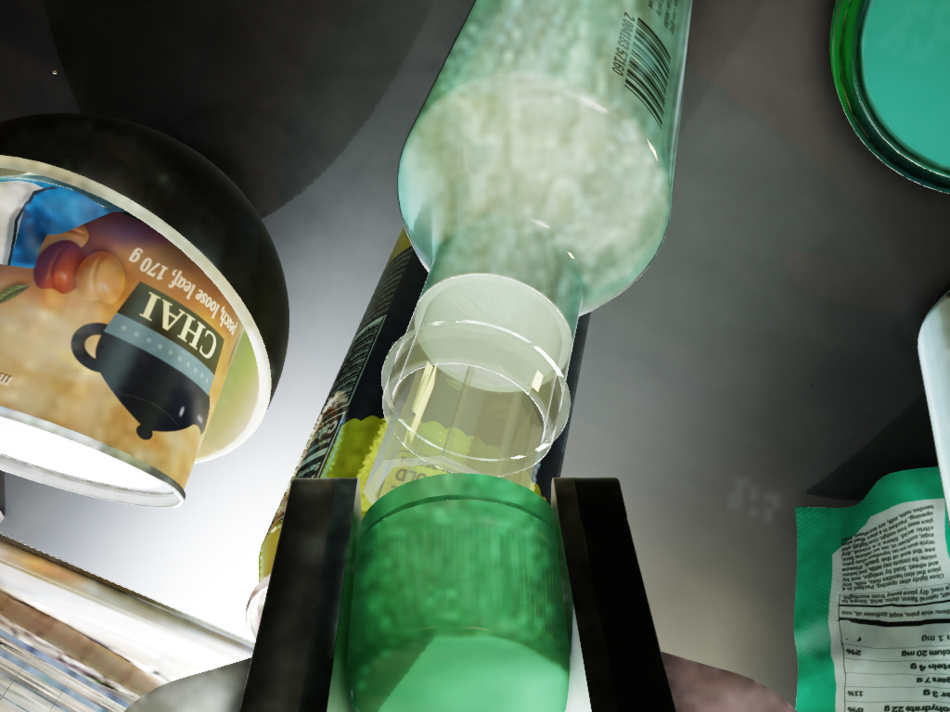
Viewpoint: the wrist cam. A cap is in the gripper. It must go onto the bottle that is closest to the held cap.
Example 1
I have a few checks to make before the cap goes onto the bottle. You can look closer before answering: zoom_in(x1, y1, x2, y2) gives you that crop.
zoom_in(280, 302, 690, 712)
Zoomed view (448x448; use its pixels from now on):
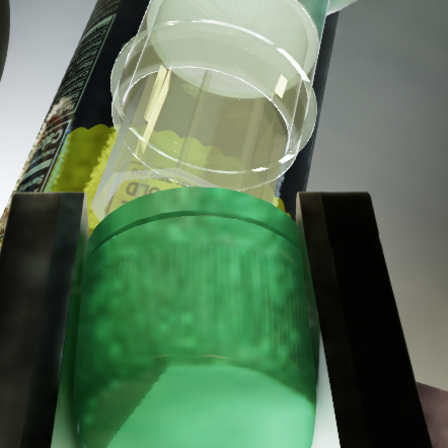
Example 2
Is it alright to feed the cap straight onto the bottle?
Not yet. Tilt the cap's back end 12° to the left and 6° further from the camera, pivoting on its leading end. Shift the cap 3.4 mm to the left and 2.7 mm further from the camera. Then guide it straight on.
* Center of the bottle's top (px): (176, 224)
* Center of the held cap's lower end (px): (197, 262)
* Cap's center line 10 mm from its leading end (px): (197, 341)
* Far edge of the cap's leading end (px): (180, 328)
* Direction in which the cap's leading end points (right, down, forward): [-0.02, -0.65, 0.76]
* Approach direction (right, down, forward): [0.21, -0.68, 0.70]
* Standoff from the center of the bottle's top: 5.9 mm
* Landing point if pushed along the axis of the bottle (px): (208, 219)
